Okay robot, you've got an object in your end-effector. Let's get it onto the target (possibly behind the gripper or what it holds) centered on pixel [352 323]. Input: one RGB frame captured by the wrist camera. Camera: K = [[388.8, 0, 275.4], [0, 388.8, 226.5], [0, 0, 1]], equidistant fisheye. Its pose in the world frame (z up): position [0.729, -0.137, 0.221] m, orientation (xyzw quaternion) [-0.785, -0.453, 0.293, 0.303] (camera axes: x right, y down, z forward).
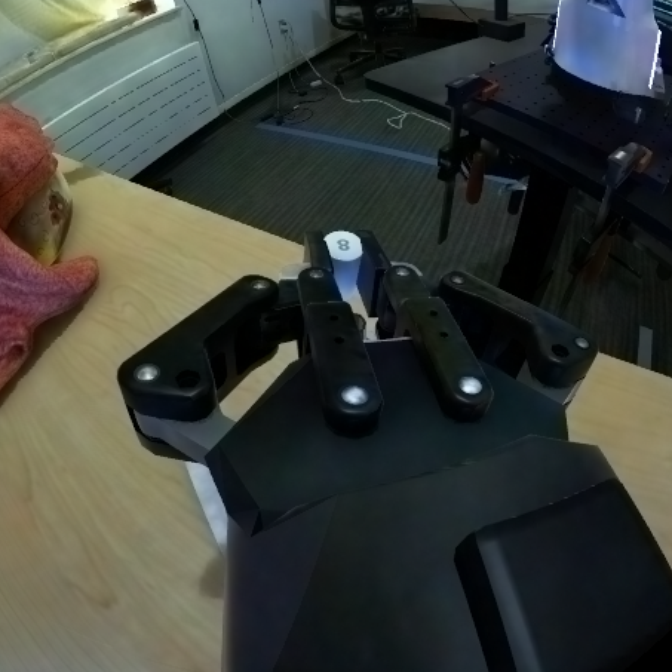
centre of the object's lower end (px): [335, 287]
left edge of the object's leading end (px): [315, 286]
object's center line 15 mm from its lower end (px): [339, 265]
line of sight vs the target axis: 34°
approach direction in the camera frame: [0.19, 0.74, 0.64]
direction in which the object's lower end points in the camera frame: [-0.01, 0.73, 0.69]
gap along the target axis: 0.0193 m
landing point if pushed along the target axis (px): [338, 311]
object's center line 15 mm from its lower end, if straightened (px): [332, 264]
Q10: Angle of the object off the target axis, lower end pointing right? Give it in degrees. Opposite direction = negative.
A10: -12
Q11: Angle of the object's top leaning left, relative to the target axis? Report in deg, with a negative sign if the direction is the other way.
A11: -12
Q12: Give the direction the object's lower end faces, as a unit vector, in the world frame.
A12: [-0.12, -0.16, -0.98]
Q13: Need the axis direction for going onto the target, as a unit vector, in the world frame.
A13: [0.00, 0.00, -1.00]
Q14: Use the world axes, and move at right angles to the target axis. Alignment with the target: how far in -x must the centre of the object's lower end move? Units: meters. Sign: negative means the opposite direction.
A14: -0.0098
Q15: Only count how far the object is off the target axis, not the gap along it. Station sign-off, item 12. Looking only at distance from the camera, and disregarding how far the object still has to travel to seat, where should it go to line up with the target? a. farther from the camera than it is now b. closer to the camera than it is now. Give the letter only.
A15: b
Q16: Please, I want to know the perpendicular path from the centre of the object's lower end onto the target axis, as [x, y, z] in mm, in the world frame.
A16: [9.8, 1.9, 0.0]
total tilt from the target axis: 12°
